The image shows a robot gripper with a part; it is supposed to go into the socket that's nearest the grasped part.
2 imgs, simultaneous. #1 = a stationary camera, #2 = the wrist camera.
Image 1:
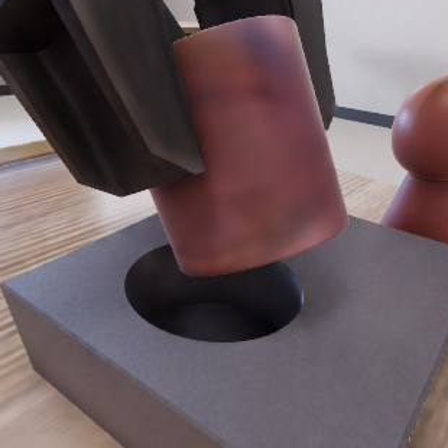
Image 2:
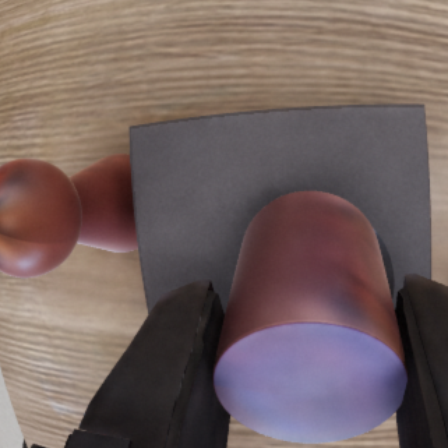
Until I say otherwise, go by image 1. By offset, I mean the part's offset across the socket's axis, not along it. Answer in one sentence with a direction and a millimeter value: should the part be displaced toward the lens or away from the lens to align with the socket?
It should be displaced 2.8 mm away from the lens.

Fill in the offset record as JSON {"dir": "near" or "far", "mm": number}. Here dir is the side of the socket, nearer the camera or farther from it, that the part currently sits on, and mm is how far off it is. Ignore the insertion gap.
{"dir": "near", "mm": 2.8}

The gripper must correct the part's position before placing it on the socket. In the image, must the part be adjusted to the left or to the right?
To the left

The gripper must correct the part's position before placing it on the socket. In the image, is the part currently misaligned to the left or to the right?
To the right

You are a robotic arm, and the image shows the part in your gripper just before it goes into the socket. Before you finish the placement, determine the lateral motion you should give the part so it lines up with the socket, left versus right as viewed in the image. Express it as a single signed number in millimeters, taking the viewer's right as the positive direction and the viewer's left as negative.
-11.5 mm

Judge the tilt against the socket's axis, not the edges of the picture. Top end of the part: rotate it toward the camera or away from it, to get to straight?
Toward

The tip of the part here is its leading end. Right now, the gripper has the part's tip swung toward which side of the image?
Right

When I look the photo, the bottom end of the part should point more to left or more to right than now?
left
